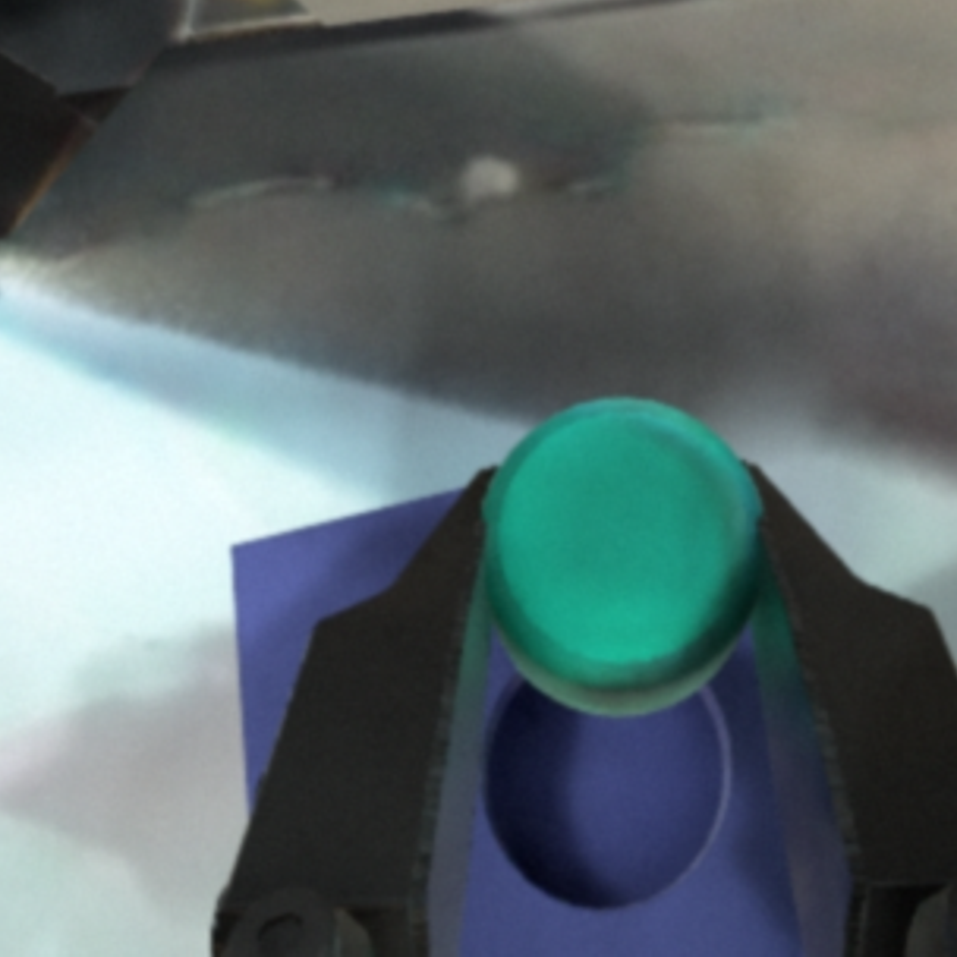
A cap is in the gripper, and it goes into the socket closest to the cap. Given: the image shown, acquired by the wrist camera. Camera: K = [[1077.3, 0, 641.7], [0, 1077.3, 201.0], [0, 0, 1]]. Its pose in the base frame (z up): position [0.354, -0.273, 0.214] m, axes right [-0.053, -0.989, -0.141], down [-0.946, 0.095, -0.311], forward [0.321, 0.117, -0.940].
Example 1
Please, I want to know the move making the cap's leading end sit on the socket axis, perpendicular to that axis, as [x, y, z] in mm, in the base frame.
[-17.1, 1.6, 4.4]
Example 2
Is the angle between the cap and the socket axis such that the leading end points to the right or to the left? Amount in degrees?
1° left
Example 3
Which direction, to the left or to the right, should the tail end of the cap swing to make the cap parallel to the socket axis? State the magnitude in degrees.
1° left
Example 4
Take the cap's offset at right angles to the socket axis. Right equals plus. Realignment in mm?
-1.3 mm
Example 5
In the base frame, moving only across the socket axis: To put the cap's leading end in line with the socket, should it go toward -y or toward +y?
+y
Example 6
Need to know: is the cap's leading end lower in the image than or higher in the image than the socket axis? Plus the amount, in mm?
17.7 mm higher
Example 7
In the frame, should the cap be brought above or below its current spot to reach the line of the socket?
Below
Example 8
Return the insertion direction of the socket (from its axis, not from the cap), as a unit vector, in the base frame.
[-0.23, 0.18, -0.96]
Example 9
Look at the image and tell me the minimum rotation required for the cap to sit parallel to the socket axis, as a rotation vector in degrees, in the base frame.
[-1, 0, 0]
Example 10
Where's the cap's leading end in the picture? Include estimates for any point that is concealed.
x=619, y=572
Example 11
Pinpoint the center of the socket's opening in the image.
x=606, y=760
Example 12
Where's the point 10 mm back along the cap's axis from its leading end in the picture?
x=621, y=549
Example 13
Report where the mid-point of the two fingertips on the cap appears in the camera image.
x=618, y=479
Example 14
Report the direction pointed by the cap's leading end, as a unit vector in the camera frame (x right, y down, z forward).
[-0.04, 0.54, 0.84]
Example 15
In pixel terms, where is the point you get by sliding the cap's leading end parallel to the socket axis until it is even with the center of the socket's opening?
x=618, y=613
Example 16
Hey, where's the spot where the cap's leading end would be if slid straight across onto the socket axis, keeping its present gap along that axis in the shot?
x=605, y=740
